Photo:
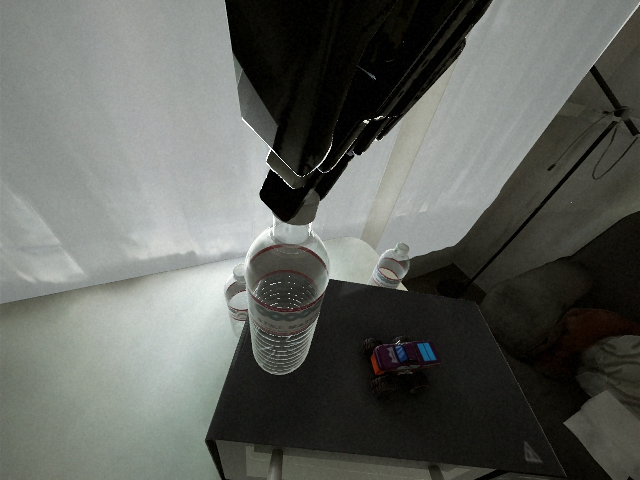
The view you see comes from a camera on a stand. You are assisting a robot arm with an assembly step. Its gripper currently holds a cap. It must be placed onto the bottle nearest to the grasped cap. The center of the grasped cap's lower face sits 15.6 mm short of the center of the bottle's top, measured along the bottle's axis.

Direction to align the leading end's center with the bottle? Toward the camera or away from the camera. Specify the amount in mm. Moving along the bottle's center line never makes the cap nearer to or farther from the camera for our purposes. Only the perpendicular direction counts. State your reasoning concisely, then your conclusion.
Leading end at (293, 211), bottle at (291, 231)
Gap along the axis ≈ 15.6 mm
Pushed straight on, it lands at (291, 230)
Its miss has a component of 0.9 px away from the camera
Scale that way ≈ 0.99 px/mm
Offset = 0.9 / 0.99 = 0.9 mm
Final answer: 0.9 mm toward
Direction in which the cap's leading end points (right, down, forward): [-0.26, 0.72, 0.64]
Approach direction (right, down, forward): [-0.16, 0.73, 0.66]
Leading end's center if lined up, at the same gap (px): (293, 211)
